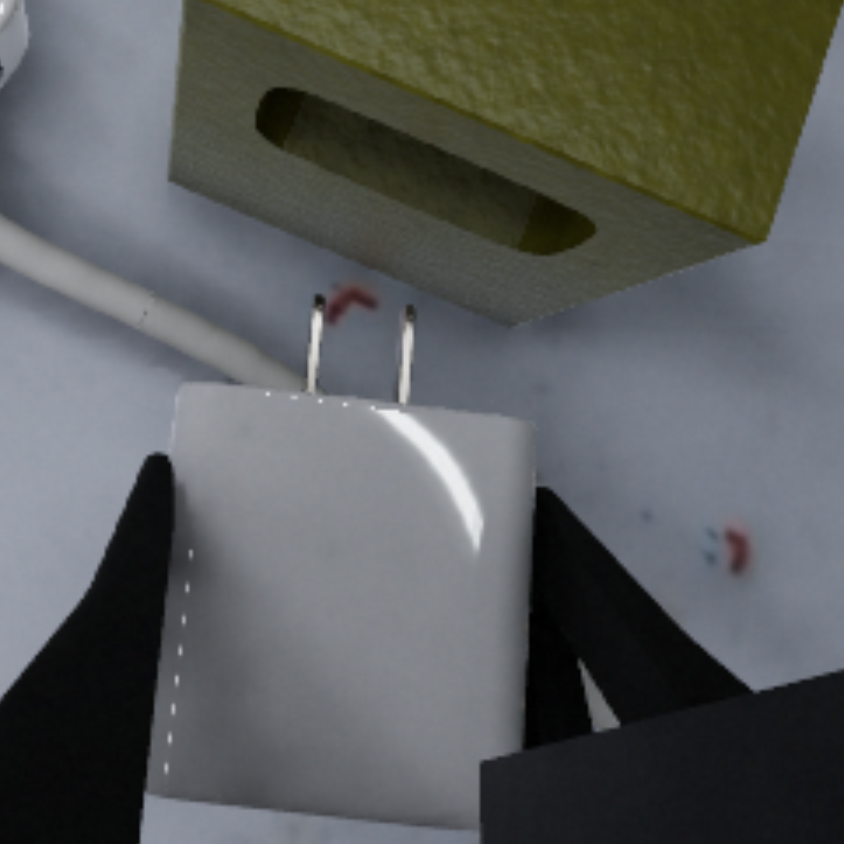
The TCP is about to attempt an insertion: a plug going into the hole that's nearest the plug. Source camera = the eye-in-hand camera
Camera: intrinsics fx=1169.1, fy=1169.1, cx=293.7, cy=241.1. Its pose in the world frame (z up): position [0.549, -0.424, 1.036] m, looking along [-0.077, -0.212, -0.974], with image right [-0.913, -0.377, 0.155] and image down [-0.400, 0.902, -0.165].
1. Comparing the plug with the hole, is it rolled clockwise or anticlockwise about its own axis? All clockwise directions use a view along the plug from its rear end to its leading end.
anticlockwise

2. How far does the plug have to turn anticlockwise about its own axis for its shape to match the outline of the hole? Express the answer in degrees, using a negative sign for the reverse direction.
-6

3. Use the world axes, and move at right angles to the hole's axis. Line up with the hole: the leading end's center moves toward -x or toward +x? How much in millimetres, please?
-x, 1.3 mm

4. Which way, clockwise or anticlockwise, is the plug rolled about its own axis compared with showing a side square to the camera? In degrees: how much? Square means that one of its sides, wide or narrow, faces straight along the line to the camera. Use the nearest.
clockwise, 5 degrees

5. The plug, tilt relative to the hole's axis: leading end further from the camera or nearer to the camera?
further

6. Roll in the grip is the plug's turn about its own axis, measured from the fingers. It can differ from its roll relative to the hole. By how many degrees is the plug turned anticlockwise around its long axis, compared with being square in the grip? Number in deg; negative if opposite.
8

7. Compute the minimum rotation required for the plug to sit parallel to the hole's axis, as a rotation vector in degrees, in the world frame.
[-6, 0, -15]

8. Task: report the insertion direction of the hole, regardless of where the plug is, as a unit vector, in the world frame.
[0.00, -1.00, 0.00]

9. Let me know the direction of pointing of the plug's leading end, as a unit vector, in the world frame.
[0.26, -0.96, -0.11]

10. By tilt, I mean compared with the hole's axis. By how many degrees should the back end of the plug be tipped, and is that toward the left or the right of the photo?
16°, toward the left.
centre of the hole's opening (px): (417, 177)
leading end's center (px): (363, 301)
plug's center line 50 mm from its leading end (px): (328, 676)
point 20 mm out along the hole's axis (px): (368, 300)
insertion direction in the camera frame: [0.38, -0.90, 0.21]
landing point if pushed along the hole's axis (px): (416, 168)
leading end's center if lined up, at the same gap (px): (365, 307)
